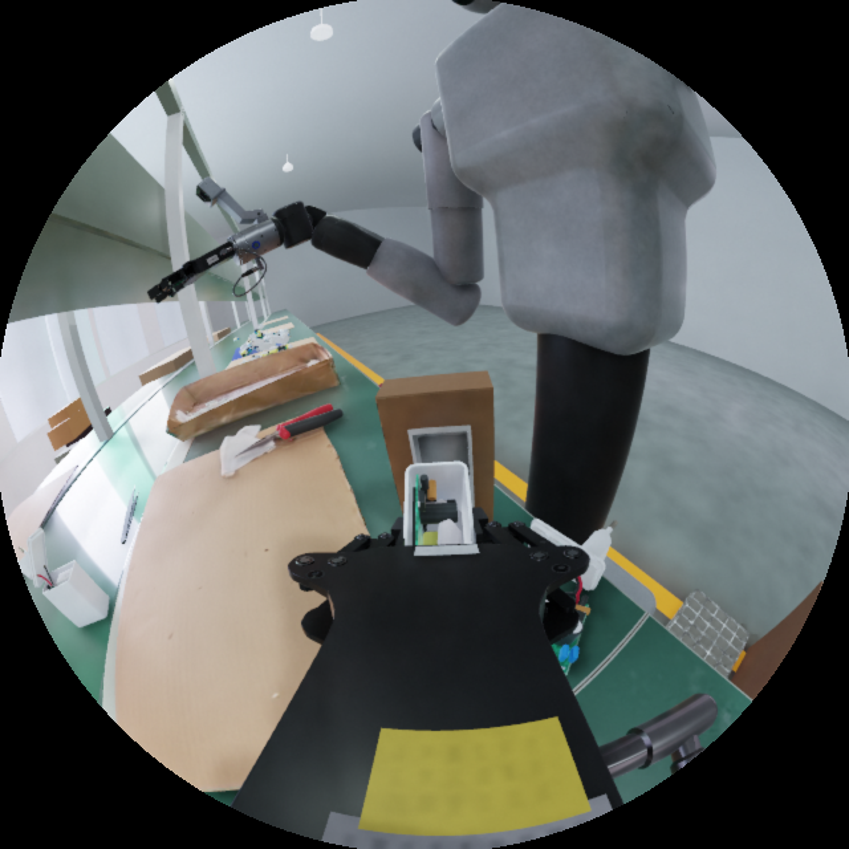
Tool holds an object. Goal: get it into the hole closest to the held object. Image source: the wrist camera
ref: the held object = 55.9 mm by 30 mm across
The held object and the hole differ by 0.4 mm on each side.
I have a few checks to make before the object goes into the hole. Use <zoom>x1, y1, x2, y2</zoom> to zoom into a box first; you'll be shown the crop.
<zoom>350, 390, 540, 580</zoom>
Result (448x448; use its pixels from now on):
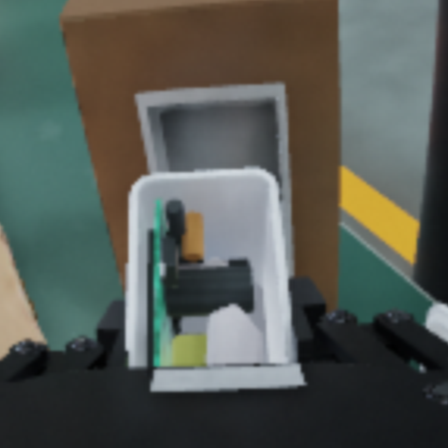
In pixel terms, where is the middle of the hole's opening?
(222, 195)
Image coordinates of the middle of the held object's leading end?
(209, 234)
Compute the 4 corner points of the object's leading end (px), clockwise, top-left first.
(137, 174), (268, 166), (263, 278), (164, 284)
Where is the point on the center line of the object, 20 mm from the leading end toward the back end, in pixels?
(212, 311)
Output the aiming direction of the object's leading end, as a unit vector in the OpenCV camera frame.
[-0.01, -0.76, 0.65]
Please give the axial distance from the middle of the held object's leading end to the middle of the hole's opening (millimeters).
15
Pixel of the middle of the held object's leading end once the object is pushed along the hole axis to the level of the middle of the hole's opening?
(211, 194)
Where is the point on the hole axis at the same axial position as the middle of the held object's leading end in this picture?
(220, 235)
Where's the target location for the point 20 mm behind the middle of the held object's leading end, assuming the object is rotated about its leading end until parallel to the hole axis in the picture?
(205, 294)
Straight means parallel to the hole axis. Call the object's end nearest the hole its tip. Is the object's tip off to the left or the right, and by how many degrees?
The left, 5°
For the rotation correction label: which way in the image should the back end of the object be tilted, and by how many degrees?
Left, 5°
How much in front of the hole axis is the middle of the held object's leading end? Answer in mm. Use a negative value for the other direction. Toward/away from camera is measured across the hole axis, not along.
0
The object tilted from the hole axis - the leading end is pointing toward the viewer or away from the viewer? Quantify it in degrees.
20° toward
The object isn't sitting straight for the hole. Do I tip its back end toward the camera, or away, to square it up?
Toward
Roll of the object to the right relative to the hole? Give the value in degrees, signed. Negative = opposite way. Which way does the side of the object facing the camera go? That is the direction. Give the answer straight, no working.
3
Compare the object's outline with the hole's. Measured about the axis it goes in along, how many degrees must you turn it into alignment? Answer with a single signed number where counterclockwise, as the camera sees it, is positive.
+3 degrees
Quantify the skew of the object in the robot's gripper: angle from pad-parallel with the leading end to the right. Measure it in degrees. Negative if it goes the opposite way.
0
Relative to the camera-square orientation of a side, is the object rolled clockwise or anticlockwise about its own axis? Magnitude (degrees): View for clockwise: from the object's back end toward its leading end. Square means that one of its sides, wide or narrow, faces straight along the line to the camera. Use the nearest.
2° anticlockwise
